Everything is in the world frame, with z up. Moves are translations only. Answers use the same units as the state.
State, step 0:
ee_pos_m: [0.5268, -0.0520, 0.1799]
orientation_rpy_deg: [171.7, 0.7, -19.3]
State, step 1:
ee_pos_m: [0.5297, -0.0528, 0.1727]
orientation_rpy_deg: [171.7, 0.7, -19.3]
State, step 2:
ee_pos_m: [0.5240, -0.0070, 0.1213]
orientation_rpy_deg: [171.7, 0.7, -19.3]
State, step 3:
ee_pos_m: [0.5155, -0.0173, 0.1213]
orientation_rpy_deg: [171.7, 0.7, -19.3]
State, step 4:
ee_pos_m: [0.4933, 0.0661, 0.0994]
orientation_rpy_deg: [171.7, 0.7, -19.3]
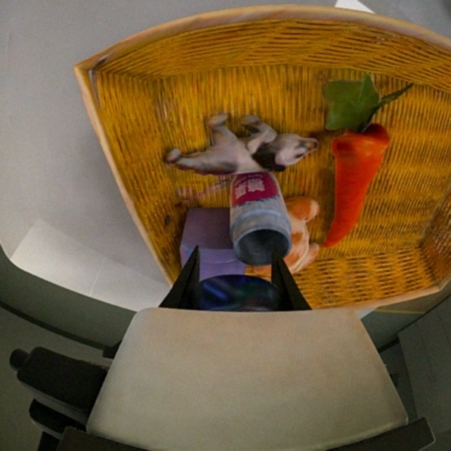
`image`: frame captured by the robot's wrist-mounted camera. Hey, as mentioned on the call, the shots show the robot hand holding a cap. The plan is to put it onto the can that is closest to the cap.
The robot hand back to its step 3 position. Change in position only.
[0.0222, -0.0834, 0.0219]
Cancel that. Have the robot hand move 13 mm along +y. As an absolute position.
[0.4933, 0.0791, 0.0994]
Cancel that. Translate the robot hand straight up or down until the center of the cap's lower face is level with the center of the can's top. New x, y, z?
[0.4933, 0.0661, 0.0608]
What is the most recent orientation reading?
[171.7, 0.7, -19.3]
